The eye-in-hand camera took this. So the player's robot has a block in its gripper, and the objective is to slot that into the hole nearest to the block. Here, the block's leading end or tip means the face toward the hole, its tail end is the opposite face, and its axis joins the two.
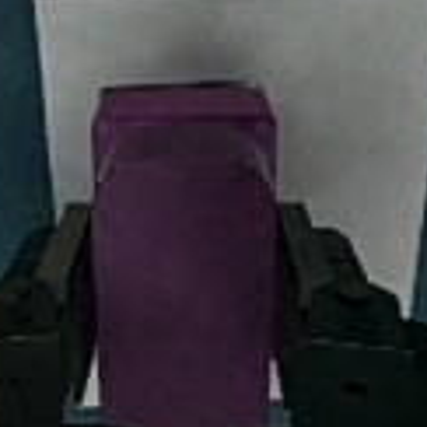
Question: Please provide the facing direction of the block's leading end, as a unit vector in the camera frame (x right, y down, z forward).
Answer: [0.08, -0.33, 0.94]

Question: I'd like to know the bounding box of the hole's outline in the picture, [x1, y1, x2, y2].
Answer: [96, 78, 265, 354]

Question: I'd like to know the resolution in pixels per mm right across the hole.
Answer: 4.8

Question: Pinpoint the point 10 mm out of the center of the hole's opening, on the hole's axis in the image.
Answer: (187, 253)

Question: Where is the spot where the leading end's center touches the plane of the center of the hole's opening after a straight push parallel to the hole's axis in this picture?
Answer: (182, 228)

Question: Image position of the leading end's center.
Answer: (184, 241)

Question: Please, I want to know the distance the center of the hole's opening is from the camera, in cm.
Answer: 17.1 cm

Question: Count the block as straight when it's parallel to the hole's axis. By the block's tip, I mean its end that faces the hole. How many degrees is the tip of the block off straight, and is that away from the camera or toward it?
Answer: 8°, away from the camera

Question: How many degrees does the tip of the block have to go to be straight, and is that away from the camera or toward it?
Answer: 8°, toward the camera

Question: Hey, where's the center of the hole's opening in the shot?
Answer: (183, 228)

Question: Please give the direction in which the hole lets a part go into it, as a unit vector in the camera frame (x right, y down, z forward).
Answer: [0.00, -0.45, 0.89]

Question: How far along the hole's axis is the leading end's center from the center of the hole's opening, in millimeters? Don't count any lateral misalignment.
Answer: 5.2 mm

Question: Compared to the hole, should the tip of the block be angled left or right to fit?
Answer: Left.

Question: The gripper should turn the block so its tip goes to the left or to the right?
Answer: So the tip goes to the left.

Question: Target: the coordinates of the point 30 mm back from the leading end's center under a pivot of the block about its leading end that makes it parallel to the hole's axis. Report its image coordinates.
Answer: (197, 332)

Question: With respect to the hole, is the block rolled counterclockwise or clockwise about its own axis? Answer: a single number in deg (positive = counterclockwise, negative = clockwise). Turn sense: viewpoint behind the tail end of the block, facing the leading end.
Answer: -1

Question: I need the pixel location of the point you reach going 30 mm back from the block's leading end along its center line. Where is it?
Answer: (183, 313)

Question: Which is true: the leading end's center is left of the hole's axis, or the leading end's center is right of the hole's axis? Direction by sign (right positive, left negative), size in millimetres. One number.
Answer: -0.2

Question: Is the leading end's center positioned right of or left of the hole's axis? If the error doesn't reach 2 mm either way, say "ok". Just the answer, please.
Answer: ok

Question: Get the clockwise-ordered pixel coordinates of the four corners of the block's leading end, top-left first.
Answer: (101, 89), (267, 87), (258, 377), (112, 374)
